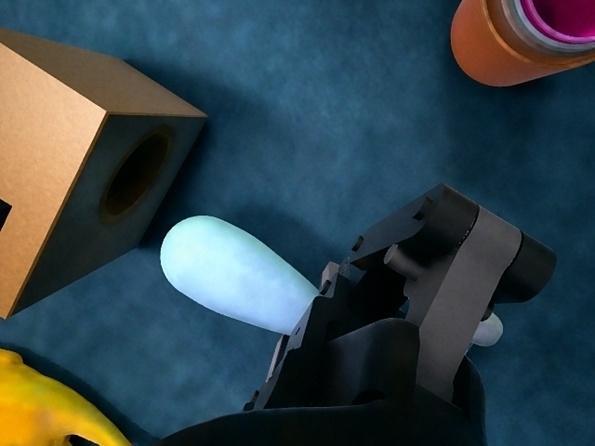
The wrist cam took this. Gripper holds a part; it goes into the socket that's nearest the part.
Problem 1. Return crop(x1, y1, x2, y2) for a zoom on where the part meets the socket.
crop(60, 70, 370, 380)
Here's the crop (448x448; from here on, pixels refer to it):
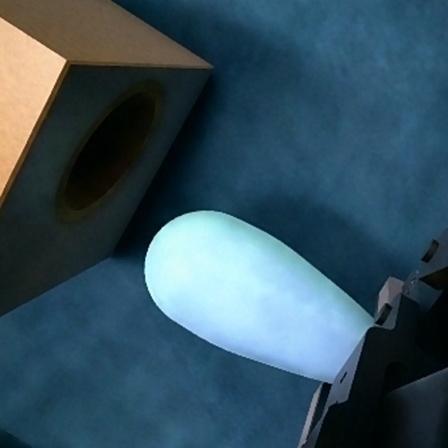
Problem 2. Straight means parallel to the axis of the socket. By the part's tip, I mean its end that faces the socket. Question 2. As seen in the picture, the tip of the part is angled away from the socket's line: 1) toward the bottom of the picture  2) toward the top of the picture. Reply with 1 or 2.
1
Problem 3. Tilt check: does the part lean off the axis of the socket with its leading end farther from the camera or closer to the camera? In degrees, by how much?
closer, 7°
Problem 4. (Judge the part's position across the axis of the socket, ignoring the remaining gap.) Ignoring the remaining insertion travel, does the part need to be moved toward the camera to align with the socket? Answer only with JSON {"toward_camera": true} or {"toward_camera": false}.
{"toward_camera": true}
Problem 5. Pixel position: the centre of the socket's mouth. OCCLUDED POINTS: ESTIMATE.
x=112, y=151
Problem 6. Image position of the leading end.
x=153, y=240
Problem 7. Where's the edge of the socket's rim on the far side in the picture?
x=129, y=165
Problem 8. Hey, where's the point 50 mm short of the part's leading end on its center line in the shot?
x=322, y=333
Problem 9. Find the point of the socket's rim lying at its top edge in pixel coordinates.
x=153, y=95
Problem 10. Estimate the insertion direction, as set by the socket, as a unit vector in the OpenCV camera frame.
[-0.84, -0.54, 0.00]
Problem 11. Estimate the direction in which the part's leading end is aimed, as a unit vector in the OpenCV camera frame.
[-0.86, -0.49, -0.12]
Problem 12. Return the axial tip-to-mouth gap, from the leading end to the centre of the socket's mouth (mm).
18.2 mm
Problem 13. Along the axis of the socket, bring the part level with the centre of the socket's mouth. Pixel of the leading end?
x=93, y=201
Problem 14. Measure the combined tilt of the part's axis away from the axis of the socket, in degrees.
8°
